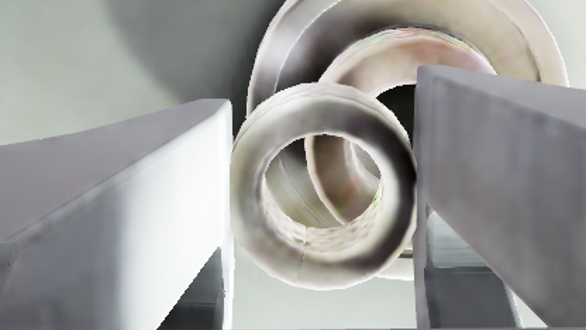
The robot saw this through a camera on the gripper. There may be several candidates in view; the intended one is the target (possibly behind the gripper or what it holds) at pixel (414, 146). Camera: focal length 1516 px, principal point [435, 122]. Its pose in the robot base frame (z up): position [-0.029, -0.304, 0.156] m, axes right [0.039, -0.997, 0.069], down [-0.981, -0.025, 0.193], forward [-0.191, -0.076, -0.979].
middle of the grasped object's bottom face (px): [322, 172]
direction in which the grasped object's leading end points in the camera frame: [-0.08, -0.19, 0.98]
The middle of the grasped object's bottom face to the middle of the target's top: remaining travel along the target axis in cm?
Can't tell exactly from nearly end-on: roughly 0 to 1.2 cm. A side view would help.
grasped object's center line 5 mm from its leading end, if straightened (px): [322, 186]
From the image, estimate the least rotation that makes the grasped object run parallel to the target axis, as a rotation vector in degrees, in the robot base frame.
[-1, 0, 0]
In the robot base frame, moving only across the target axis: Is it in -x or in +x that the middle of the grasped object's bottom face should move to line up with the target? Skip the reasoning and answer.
+x
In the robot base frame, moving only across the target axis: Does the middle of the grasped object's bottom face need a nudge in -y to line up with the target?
yes
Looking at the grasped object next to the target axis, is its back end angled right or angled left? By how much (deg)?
1° right
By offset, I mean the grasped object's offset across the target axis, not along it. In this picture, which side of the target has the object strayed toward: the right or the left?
It has strayed toward the left.
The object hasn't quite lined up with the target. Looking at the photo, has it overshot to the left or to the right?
It has overshot to the left.
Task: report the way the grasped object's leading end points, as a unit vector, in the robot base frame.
[-0.01, 0.01, -1.00]
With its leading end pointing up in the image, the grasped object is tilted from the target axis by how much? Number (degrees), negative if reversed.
0
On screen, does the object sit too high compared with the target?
No
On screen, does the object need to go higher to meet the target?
Yes
